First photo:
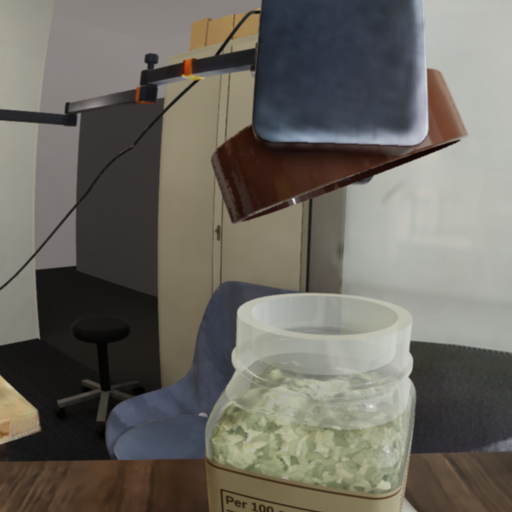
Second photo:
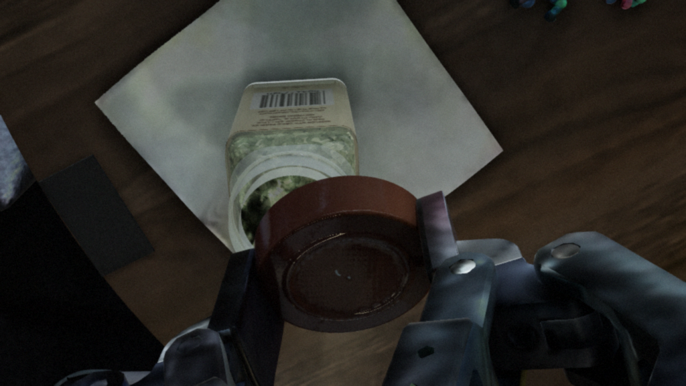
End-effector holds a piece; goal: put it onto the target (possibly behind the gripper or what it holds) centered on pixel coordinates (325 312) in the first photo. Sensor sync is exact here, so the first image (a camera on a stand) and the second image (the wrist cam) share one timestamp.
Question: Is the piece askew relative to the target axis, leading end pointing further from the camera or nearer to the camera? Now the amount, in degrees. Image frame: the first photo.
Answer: 1 degree nearer
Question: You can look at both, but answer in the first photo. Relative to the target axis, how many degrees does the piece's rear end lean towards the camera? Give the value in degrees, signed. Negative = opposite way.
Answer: -1
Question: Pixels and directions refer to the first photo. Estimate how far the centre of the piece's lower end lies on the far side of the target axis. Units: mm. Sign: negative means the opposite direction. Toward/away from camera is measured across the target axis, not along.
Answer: -14.5
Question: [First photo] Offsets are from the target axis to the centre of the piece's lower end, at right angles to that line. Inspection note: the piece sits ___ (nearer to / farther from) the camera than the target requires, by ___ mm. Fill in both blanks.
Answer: Nearer to, 14.5 mm
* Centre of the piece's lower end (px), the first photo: (351, 181)
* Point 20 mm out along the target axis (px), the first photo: (329, 220)
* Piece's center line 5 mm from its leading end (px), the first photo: (341, 155)
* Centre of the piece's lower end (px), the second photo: (342, 241)
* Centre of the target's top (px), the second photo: (293, 227)
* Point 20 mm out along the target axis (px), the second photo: (292, 256)
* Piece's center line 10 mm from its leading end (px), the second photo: (348, 270)
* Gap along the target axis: 28.2 mm
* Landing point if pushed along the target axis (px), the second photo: (338, 201)
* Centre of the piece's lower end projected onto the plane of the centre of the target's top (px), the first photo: (344, 333)
